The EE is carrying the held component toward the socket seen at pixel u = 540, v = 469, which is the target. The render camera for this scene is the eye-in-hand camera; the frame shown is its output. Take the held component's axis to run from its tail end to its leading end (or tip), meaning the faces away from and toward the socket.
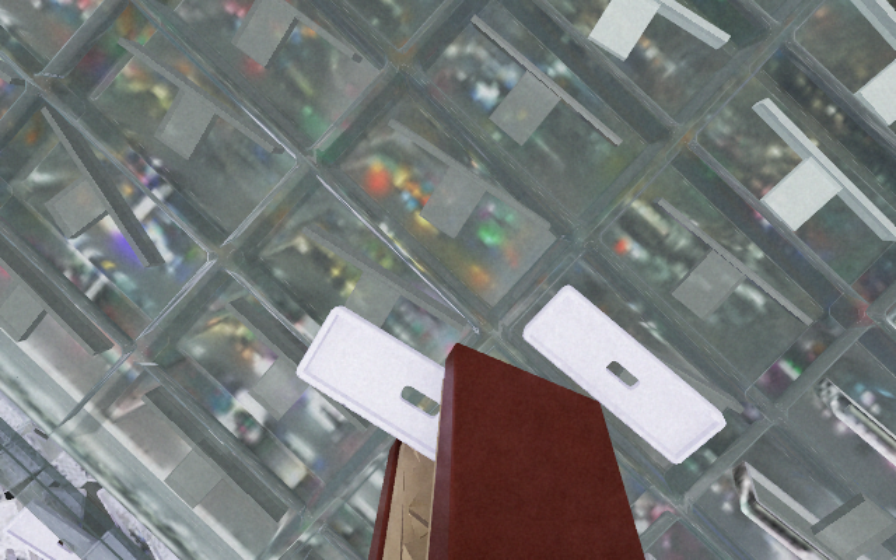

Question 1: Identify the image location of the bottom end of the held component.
(421, 399)

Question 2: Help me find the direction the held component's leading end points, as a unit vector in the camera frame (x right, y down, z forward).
[0.06, -0.02, 1.00]

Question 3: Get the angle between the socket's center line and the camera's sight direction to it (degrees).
20 deg

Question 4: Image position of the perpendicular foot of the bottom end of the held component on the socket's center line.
(550, 502)

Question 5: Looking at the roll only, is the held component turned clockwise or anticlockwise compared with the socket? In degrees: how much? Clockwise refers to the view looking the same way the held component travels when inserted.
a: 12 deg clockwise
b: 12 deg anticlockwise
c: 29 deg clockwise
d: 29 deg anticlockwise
b

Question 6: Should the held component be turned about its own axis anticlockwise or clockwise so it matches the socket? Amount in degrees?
Clockwise, 12 deg

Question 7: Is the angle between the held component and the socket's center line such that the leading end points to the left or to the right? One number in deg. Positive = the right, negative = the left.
1

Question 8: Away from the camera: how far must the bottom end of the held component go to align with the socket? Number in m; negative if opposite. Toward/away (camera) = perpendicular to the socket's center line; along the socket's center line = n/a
0.0165

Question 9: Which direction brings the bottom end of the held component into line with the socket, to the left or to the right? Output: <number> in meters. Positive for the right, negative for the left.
0.0182

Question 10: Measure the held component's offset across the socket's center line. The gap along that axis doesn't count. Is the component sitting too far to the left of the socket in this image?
Yes
